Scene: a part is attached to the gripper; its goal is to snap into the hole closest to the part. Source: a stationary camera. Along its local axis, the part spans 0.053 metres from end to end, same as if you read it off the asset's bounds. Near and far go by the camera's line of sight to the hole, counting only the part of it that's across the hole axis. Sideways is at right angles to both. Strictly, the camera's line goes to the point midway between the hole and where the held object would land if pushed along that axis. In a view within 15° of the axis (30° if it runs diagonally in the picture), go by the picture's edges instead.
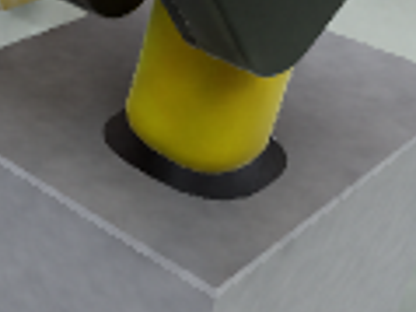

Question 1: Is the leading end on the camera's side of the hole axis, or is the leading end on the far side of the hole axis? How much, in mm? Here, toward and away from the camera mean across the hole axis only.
Camera's side, 2.1 mm

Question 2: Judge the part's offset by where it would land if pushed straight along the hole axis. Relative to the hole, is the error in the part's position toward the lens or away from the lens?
Toward the lens

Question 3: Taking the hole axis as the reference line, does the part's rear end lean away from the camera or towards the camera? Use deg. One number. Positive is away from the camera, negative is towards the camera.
+7

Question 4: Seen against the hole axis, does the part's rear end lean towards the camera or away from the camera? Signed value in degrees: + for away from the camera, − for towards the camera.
+7
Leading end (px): (187, 149)
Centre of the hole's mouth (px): (194, 143)
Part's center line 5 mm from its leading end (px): (201, 101)

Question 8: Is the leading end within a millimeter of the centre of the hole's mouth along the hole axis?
Yes
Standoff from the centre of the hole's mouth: 0.4 mm
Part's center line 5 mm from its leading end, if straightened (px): (198, 103)
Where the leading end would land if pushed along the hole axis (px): (186, 153)
